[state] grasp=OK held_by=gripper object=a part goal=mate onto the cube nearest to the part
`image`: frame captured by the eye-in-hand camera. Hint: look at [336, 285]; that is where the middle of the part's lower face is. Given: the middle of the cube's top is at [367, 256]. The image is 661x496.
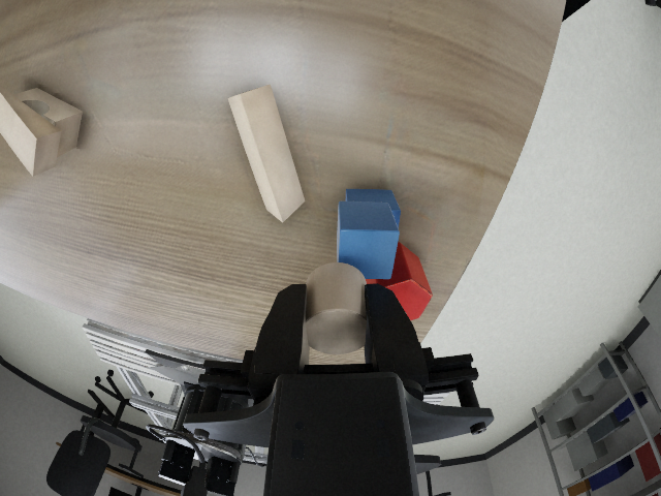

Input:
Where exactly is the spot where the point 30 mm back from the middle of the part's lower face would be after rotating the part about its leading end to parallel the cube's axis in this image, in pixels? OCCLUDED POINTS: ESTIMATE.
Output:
[337, 334]

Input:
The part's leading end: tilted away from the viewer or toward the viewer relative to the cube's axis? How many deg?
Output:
away, 1.3°

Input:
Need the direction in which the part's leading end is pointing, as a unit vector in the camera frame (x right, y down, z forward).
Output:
[0.00, -0.55, 0.84]

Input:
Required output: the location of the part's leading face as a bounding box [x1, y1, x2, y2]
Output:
[306, 261, 366, 307]

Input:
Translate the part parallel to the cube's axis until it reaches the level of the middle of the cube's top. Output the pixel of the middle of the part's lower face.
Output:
[336, 279]

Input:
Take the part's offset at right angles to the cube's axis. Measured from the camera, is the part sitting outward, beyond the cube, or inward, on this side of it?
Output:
Outward

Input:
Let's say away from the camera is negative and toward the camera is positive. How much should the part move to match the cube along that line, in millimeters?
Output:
+13 mm

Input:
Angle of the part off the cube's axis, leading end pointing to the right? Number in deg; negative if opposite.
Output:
0.0

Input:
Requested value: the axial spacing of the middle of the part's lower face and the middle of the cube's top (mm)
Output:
4 mm

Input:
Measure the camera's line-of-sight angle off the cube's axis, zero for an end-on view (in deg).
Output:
36.8°

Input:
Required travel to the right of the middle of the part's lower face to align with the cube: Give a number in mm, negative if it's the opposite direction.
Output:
+16
